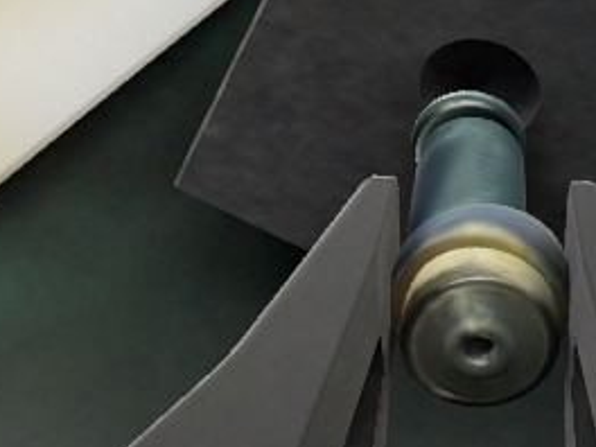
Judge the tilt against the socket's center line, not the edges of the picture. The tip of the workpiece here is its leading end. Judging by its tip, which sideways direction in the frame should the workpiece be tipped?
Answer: Right
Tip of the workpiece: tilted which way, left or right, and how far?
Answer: 7° to the left
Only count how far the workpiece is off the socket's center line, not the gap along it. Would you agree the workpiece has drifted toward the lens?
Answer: No
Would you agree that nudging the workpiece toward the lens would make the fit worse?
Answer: No
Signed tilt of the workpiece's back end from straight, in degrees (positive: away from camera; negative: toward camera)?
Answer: -12°
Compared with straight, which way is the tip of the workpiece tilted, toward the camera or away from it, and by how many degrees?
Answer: Away from the camera, 12°
